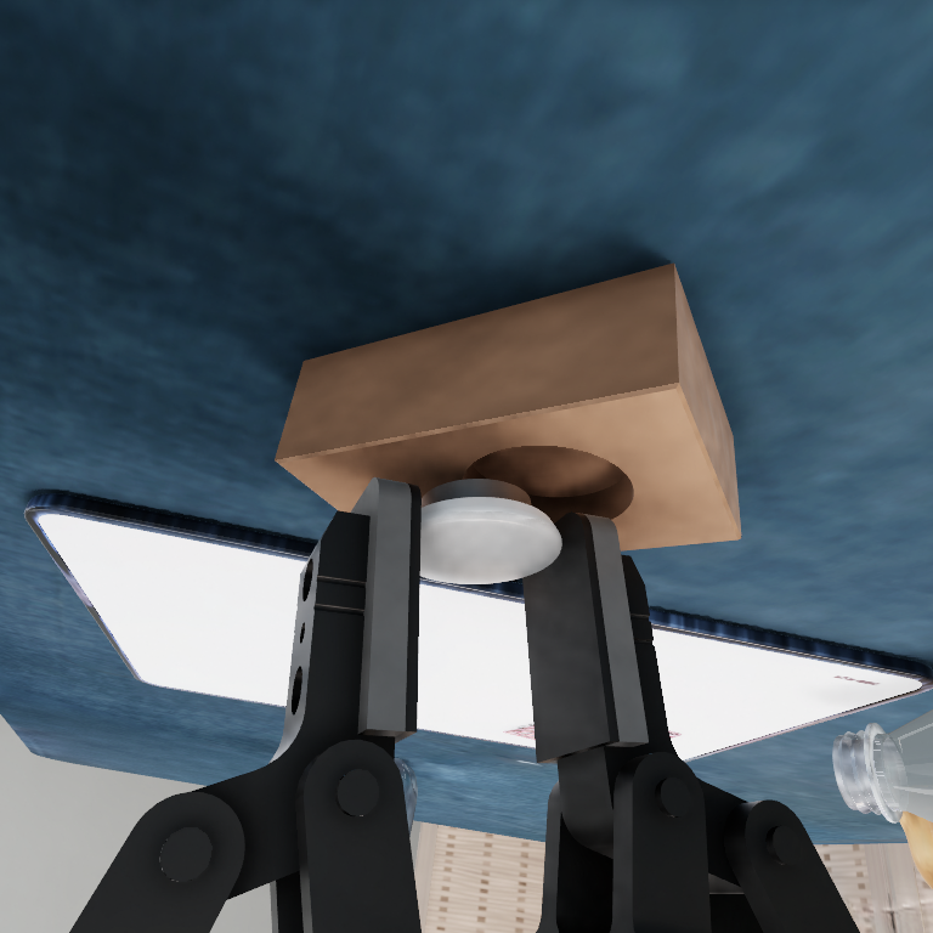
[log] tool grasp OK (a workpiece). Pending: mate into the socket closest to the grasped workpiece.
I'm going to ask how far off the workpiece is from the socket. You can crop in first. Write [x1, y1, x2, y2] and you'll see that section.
[210, 200, 790, 780]
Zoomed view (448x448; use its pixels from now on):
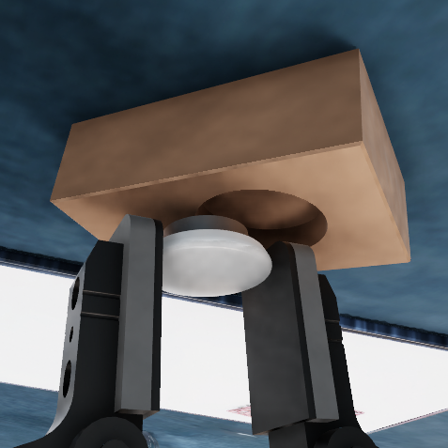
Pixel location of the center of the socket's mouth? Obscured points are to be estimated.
(260, 225)
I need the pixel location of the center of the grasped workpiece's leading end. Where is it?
(205, 235)
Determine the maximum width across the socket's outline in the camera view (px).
133 px
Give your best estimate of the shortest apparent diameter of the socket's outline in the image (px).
65 px
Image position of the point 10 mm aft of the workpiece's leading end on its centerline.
(206, 277)
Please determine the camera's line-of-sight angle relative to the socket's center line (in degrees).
61 degrees
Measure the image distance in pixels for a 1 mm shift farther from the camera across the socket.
2.2
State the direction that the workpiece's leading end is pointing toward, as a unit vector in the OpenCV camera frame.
[-0.02, -0.87, 0.50]
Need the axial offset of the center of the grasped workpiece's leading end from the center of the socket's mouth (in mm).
4.1 mm
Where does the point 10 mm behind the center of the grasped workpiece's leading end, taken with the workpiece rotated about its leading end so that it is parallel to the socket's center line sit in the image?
(199, 276)
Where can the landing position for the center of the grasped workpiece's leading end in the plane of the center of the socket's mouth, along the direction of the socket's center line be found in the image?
(207, 220)
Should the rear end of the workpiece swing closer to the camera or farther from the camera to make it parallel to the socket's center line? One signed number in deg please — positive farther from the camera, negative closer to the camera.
-1
